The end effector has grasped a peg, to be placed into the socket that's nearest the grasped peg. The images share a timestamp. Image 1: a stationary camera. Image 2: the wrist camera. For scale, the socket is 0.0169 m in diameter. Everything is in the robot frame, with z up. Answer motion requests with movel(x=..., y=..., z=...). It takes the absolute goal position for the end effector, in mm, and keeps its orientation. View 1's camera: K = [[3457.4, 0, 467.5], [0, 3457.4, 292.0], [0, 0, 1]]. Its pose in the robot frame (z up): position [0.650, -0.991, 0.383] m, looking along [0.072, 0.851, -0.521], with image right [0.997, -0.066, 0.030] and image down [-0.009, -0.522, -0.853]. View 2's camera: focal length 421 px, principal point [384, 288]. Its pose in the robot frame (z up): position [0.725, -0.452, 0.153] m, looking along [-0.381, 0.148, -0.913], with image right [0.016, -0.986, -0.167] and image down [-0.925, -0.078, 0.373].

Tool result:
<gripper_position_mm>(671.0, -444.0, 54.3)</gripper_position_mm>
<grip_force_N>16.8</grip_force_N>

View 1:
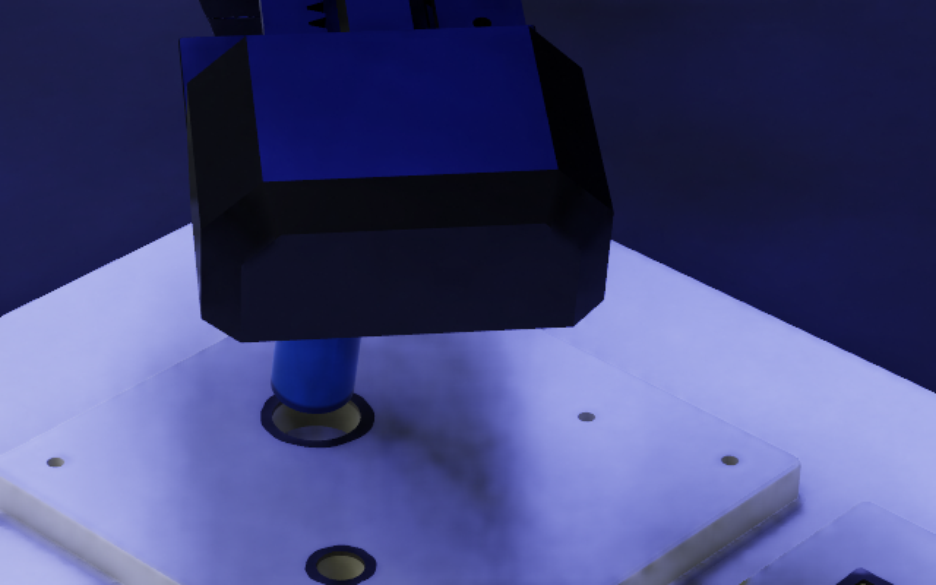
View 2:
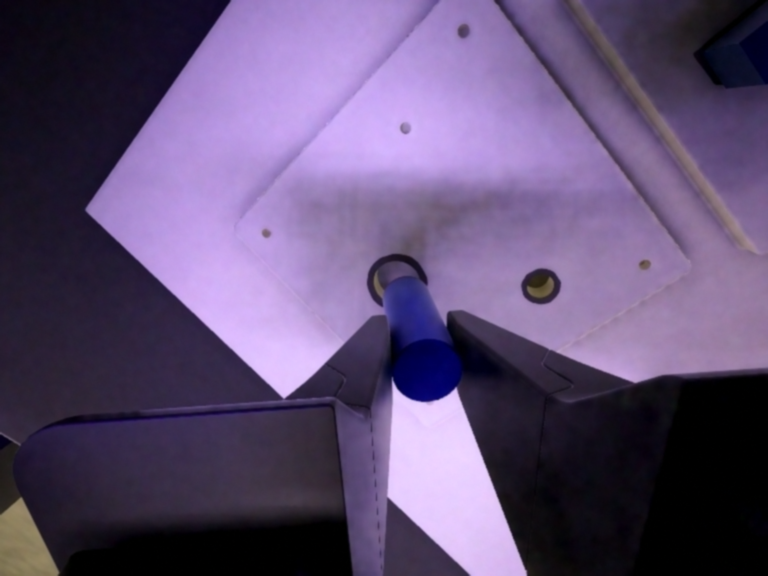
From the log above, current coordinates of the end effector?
(671.0, -444.0, 54.3)
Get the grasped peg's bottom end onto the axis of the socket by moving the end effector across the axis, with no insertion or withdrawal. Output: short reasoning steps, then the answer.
Now at (671.0, -444.0, 54.3)
Move by (1.0, 4.6, 0.0)
x: 671.0 + 1.0 = 672.0
y: -444.0 + 4.6 = -439.4
z: 54.3 + 0.0 = 54.3
So: movel(x=672.0, y=-439.4, z=54.3)
